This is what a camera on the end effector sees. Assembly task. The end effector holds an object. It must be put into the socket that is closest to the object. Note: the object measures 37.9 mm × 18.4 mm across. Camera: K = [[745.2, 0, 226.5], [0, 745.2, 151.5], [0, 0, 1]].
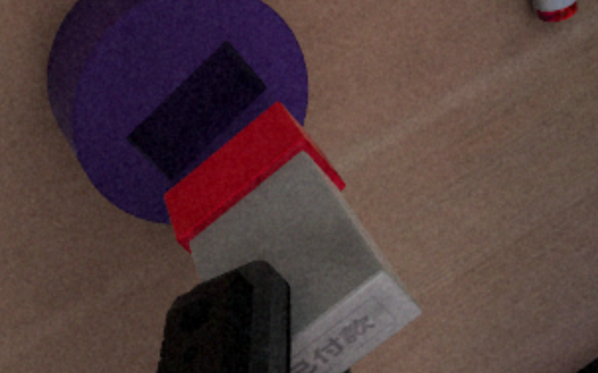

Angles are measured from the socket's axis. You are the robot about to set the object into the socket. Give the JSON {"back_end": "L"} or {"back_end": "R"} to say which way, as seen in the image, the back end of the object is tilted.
{"back_end": "L"}

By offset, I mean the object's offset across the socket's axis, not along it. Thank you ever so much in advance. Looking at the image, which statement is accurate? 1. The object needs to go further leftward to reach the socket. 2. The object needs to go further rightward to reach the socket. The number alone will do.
2

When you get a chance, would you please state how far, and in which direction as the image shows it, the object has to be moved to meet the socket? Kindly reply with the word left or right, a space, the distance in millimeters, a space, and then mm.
right 1.8 mm

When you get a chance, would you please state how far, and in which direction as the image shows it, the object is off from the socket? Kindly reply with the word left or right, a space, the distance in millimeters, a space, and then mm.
left 1.8 mm

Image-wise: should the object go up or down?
Up

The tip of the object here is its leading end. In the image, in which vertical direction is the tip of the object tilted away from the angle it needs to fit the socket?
Up

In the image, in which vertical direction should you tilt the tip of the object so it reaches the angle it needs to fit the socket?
Down

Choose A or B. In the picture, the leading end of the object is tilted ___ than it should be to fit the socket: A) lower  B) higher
B
